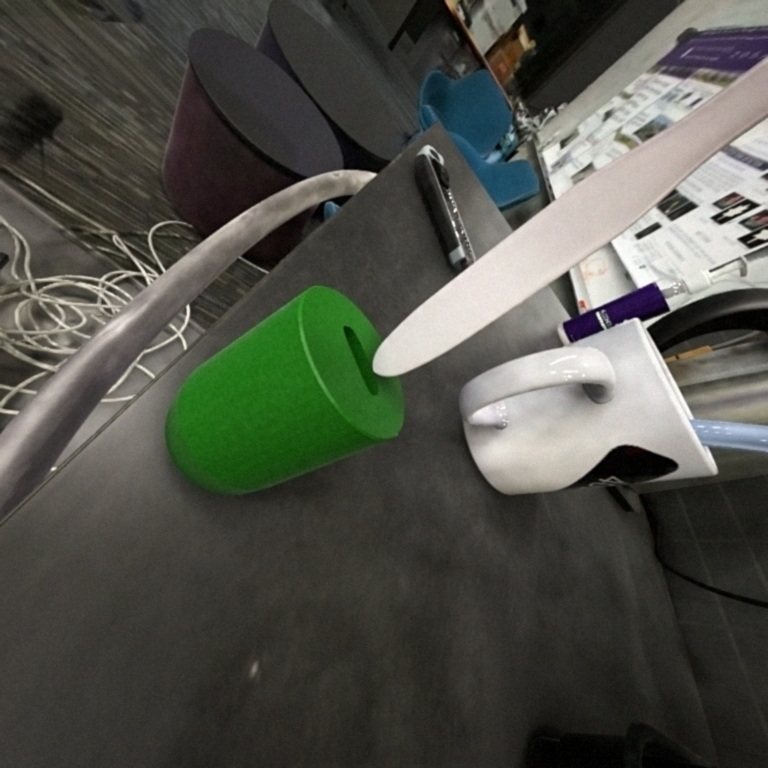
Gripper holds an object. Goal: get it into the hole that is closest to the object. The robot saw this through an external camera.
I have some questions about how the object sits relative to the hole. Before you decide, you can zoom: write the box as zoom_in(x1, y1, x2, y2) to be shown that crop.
zoom_in(270, 200, 510, 440)
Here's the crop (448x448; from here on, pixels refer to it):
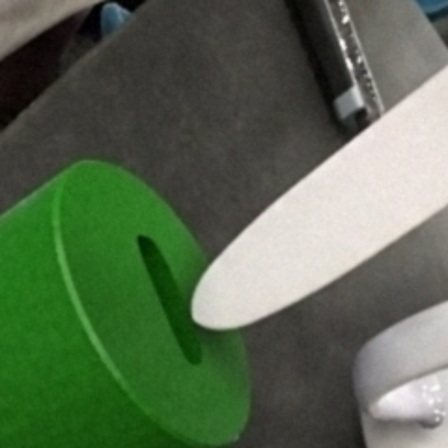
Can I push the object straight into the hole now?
Not yet. Tilt the object's back end 9 deg toward the bottom of the picture and 9 deg to the near side, pivoting on its leading end. Shift the object 4.2 mm toward the top of the picture. Then push it straight in.
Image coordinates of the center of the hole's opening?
(172, 299)
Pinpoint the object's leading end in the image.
(195, 319)
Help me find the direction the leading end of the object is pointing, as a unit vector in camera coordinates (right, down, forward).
[-0.79, 0.56, 0.25]
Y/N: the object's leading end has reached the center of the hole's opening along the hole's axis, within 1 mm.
yes
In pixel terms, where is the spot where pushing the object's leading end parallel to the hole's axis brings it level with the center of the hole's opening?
(190, 322)
